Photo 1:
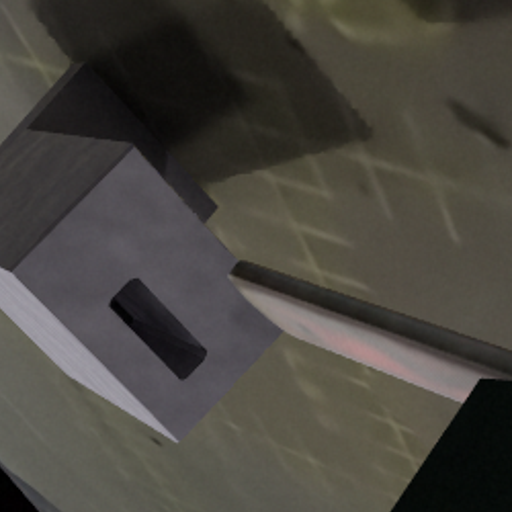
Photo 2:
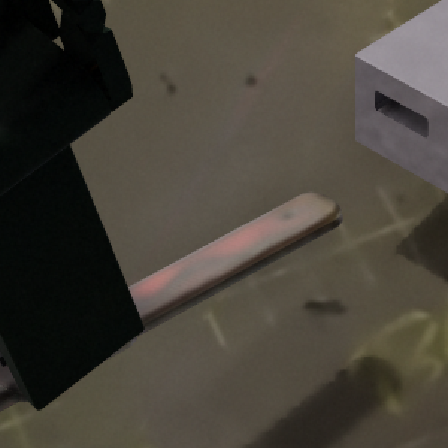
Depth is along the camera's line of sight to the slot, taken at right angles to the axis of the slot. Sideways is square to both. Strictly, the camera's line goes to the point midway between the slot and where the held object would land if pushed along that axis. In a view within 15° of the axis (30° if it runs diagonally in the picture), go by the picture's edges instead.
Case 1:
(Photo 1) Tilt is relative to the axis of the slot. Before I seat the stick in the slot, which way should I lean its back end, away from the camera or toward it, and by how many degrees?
Toward the camera, by 9 degrees.
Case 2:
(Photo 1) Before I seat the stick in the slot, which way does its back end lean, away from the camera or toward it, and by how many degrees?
Away from the camera, by 9 degrees.
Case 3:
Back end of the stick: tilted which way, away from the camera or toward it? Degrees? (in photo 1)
Away from the camera, 9°
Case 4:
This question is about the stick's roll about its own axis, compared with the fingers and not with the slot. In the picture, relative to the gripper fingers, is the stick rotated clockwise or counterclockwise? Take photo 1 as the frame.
It's rotated counterclockwise.
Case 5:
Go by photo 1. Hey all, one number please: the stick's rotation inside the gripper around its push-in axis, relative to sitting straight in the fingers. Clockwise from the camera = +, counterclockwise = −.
-5°
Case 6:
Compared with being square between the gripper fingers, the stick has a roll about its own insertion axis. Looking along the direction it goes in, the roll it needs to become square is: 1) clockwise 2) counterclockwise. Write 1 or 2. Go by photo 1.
1
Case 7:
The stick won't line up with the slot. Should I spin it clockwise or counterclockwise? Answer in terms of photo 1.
Spin it 5° clockwise.
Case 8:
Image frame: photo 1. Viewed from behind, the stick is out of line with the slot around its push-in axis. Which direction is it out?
Counterclockwise
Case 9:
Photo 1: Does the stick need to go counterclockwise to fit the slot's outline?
No
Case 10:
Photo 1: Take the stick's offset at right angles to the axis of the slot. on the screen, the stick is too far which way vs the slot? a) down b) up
b
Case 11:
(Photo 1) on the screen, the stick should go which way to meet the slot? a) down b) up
a
